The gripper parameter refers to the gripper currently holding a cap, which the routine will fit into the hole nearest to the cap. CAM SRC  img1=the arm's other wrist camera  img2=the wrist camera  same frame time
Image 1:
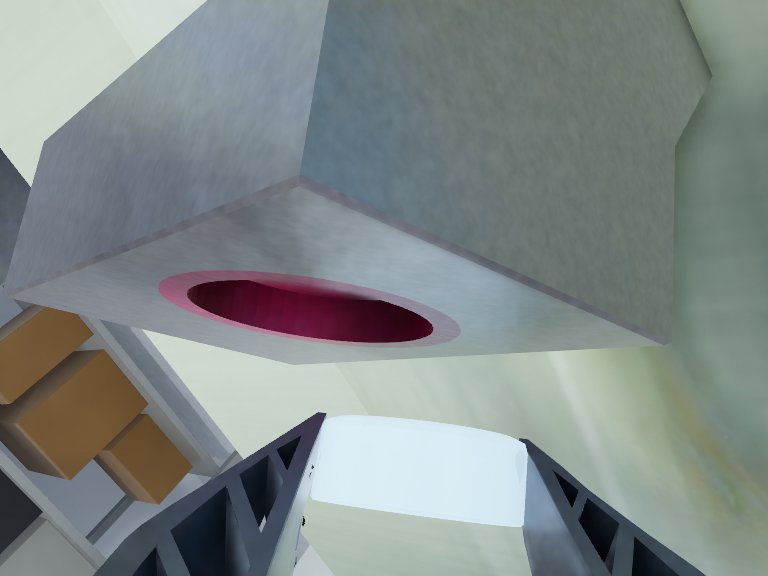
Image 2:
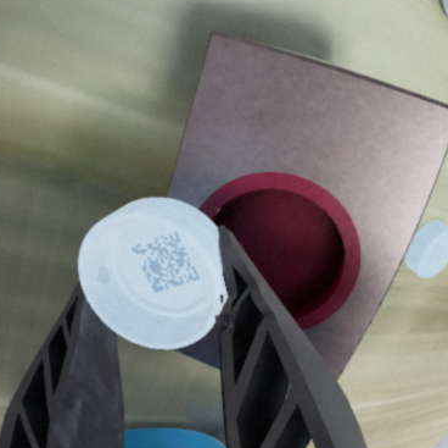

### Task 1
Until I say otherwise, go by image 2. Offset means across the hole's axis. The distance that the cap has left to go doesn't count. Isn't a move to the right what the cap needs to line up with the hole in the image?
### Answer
Yes
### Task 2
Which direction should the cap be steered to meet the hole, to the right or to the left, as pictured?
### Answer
It should be steered to the right.
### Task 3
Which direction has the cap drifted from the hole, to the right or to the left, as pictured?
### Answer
It has drifted to the left.
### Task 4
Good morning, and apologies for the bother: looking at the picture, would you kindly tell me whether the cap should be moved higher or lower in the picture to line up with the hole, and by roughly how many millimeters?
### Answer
Lower, by 2 mm
